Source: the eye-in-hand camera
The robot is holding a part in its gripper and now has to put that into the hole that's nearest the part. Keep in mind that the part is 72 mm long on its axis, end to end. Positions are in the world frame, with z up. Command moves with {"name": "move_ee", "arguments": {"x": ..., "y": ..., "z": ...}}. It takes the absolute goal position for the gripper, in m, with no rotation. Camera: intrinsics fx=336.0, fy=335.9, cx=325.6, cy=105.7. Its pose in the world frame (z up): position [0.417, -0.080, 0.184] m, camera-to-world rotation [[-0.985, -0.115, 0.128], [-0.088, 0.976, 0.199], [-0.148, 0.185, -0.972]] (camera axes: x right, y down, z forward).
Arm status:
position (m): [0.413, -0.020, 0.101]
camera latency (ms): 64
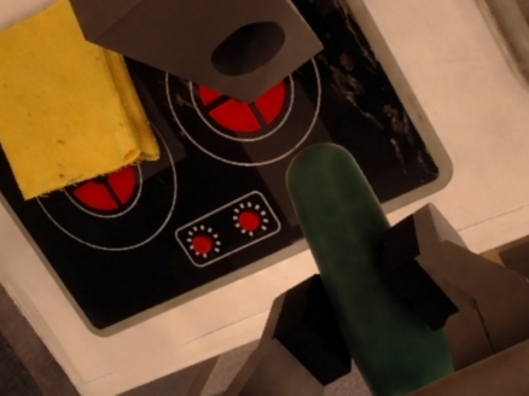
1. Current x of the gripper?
0.413 m

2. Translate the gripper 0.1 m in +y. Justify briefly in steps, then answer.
Now at [0.413, -0.020, 0.101]
Move by [0.000, 0.100, 0.000]
x: 0.413 + 0.000 = 0.413
y: -0.020 + 0.100 = 0.080
z: 0.101 + 0.000 = 0.101
So: {"name": "move_ee", "arguments": {"x": 0.413, "y": 0.080, "z": 0.101}}

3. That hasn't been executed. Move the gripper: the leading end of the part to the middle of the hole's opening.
{"name": "move_ee", "arguments": {"x": 0.435, "y": -0.051, "z": 0.101}}
